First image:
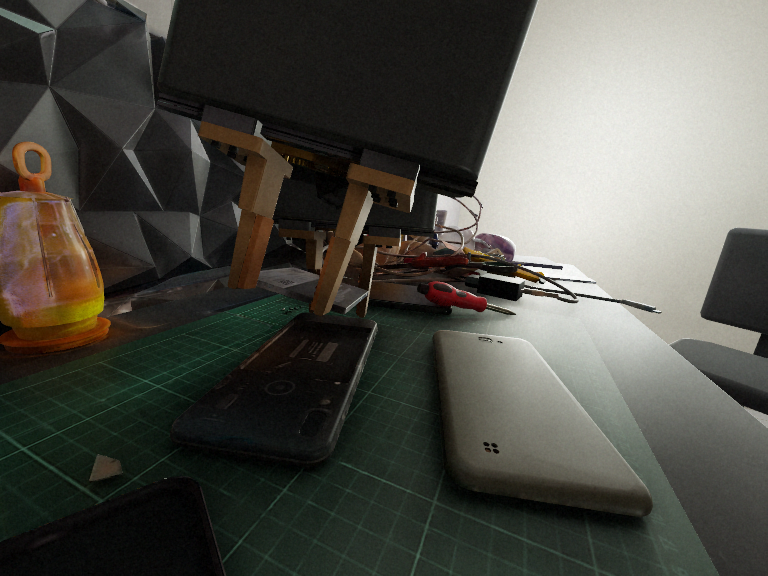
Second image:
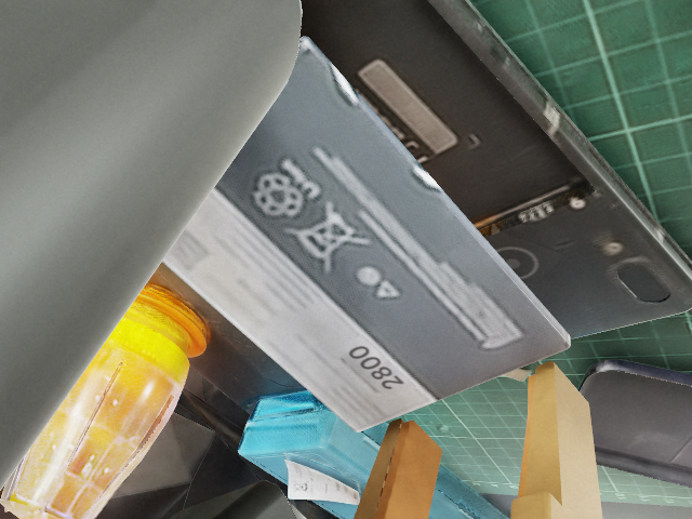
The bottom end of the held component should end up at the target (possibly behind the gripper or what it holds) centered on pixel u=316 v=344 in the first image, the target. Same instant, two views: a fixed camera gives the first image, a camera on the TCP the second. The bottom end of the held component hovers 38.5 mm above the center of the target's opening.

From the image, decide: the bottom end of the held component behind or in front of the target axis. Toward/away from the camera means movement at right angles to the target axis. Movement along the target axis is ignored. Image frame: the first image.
in front
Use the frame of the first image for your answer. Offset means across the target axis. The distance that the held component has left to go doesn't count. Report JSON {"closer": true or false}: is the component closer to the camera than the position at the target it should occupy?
{"closer": true}
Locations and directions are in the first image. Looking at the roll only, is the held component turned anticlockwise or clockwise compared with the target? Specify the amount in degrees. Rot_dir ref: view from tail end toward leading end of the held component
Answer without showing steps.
clockwise, 1 degree
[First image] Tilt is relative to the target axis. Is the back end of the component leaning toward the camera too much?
No
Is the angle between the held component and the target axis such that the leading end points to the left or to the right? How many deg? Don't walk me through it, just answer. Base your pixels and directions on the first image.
left, 14 degrees
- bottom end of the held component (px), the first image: [313, 289]
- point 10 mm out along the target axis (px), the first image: [316, 330]
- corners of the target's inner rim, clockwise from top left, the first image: [237, 368], [294, 319], [372, 328], [349, 383]
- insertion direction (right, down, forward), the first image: [-0.08, 0.96, 0.25]
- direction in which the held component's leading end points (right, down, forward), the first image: [-0.29, 0.95, 0.13]
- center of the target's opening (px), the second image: [384, 136]
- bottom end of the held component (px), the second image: [339, 270]
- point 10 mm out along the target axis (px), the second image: [373, 165]
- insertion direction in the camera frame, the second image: [0.28, -0.77, 0.58]
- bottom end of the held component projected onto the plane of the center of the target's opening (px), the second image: [384, 146]
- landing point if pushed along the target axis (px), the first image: [311, 346]
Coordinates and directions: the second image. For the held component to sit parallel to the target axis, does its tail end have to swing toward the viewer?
no
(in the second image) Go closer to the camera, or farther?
Closer.
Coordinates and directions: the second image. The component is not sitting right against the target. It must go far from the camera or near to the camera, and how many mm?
Near to the camera, by 3.0 mm.
